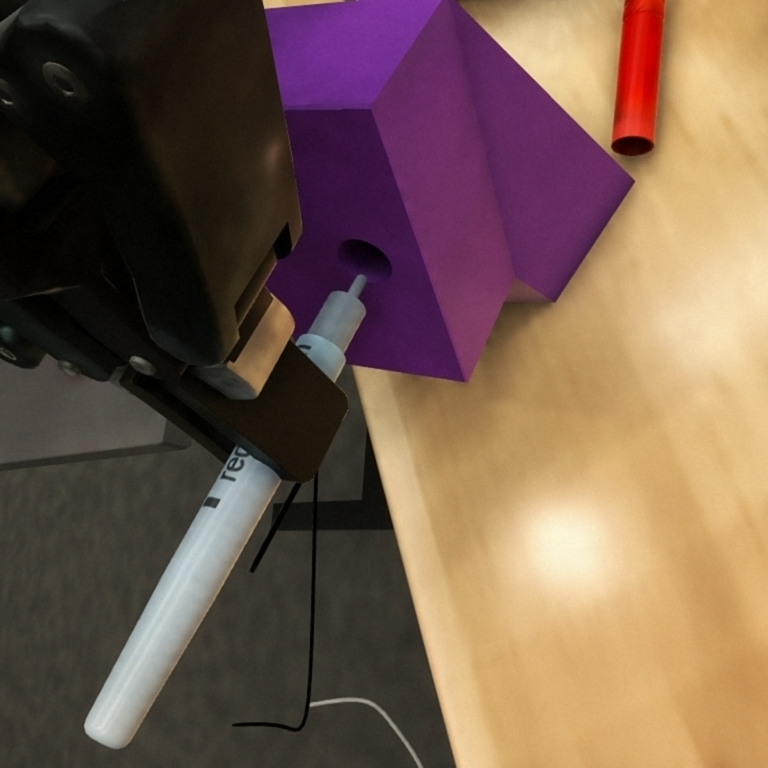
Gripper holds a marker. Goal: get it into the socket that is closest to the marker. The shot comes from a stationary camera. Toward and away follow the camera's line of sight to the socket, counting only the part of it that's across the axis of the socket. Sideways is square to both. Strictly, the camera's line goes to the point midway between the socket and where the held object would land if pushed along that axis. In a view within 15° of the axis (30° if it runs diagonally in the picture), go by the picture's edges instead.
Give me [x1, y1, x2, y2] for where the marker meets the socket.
[270, 210, 450, 390]
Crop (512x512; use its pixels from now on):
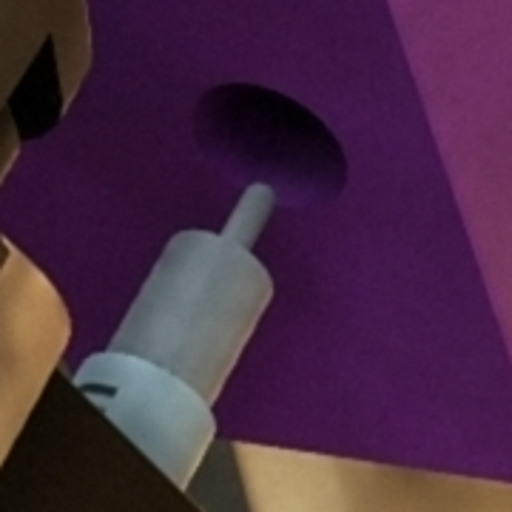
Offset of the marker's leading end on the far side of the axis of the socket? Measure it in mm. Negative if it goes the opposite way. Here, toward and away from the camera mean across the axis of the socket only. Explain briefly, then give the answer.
Leading end at [266, 187], socket at [269, 147]
Gap along the axis ≈ 1.8 mm
Pushed straight in, it lands at [275, 171]
Its miss has a component of 17.7 px away from the camera
Scale that way ≈ 7.35 px/mm
Offset = 17.7 / 7.35 = 2.4 mm
=> 2.4
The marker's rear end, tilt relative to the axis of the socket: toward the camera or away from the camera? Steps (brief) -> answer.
If it were straight, the marker would be seen about 54° from end-on
It's seen about 57° from end-on
Its rear end leans 57 - 54 = 3° away from the camera, so its leading end points toward the camera
=> away
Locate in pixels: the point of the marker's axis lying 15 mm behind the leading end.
[188, 326]
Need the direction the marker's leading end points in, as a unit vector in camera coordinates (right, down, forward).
[0.40, -0.79, 0.46]
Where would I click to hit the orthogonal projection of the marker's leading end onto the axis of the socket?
[260, 163]
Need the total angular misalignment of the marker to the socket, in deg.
3°
